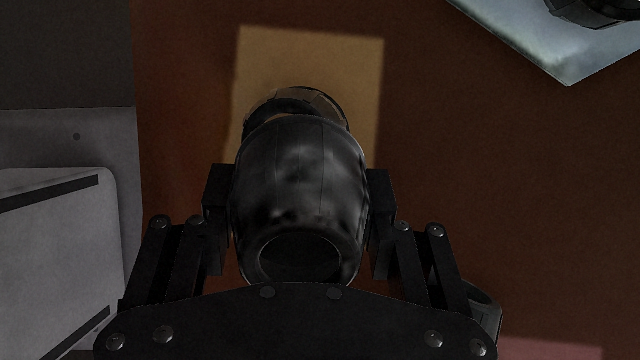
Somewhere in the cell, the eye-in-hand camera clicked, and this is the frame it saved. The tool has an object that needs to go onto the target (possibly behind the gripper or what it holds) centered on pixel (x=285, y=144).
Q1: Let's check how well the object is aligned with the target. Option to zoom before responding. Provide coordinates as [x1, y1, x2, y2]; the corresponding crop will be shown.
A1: [180, 70, 440, 330]
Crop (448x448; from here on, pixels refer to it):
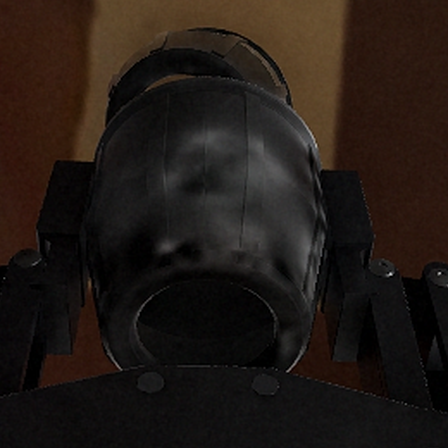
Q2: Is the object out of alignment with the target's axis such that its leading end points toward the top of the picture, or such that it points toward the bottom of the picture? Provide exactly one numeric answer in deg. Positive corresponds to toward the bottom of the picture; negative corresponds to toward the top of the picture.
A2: -27
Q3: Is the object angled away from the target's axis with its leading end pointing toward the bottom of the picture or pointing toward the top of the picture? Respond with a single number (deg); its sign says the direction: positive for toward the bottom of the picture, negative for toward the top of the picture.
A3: -27
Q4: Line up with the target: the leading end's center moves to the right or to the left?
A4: left
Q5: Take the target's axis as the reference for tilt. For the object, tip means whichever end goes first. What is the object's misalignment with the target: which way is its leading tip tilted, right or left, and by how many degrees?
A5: Left, 6 degrees
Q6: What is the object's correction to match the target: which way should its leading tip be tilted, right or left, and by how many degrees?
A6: Right, 6 degrees
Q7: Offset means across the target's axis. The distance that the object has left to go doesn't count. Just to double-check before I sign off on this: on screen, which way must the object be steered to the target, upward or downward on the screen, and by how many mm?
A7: Upward, 9.1 mm
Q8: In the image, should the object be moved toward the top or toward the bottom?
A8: Top
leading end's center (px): (207, 176)
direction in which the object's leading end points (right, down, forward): [-0.02, -0.58, 0.81]
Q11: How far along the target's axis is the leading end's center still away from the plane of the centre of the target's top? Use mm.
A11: Hard to tell when looking along the axis: about 0 to 20 mm. A look from the side would help.
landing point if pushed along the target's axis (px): (214, 168)
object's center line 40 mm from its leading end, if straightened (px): (177, 207)
